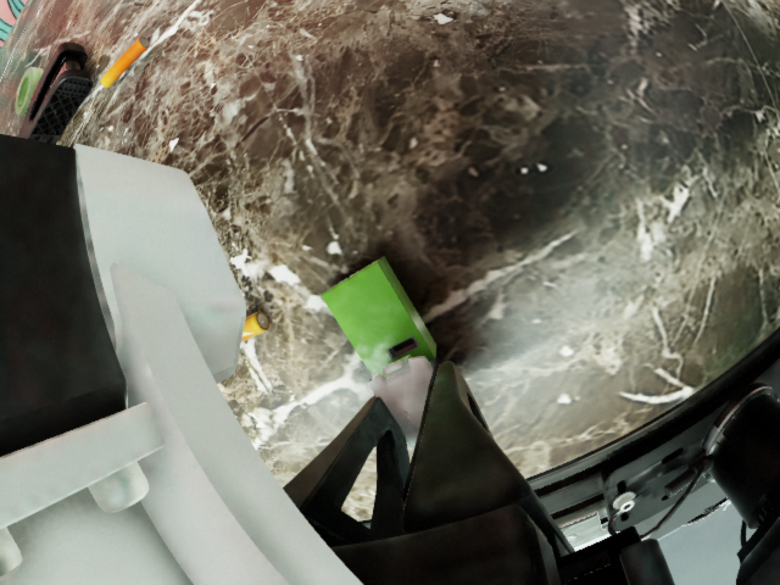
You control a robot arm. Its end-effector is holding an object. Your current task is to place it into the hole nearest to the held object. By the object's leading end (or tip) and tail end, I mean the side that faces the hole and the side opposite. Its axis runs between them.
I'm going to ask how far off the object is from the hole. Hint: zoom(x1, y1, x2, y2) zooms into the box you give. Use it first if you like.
zoom(330, 290, 460, 420)
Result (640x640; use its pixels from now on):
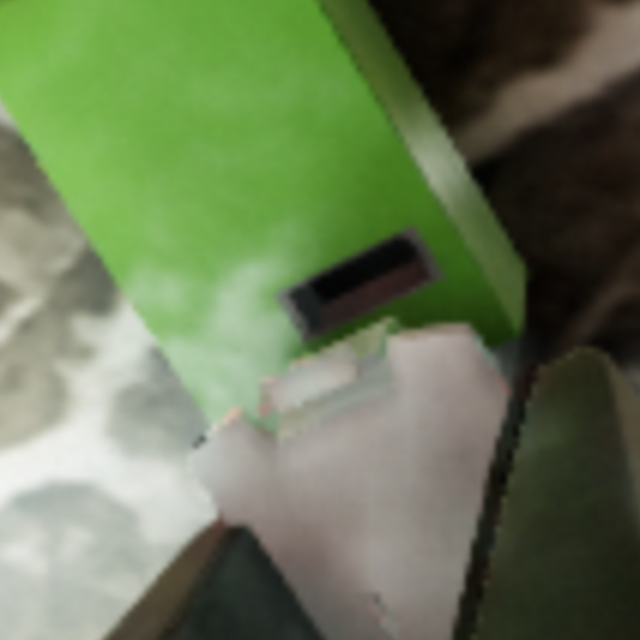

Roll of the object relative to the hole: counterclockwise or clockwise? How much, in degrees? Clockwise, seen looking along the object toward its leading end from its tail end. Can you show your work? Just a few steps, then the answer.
Across its leading end, its midline runs from (334, 338) to (347, 358)
Matched to the hole, that would run from (334, 338) to (347, 358)
So it's rolled about 0°
=> 0 deg

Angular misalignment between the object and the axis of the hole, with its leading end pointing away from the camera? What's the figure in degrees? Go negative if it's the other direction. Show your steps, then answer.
If it were straight, the object would be seen about 27° from end-on
It's seen about 26° from end-on
Its tail end leans 27 - 26 = 1° toward the camera, so its leading end points away from the camera
=> 1

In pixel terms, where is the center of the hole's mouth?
(358, 285)

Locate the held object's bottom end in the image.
(341, 348)

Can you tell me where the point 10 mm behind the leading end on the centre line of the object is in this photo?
(323, 404)

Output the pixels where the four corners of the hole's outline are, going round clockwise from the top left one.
(285, 292), (405, 234), (432, 278), (312, 335)

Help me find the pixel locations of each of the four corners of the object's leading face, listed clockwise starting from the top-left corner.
(278, 364), (392, 311), (404, 331), (291, 384)

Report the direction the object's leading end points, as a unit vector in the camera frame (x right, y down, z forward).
[0.16, -0.23, 0.96]

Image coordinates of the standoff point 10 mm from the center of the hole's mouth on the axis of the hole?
(342, 337)

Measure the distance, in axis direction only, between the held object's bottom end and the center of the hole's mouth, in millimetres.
5.9 mm

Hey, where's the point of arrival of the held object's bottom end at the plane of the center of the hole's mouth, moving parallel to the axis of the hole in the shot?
(350, 317)
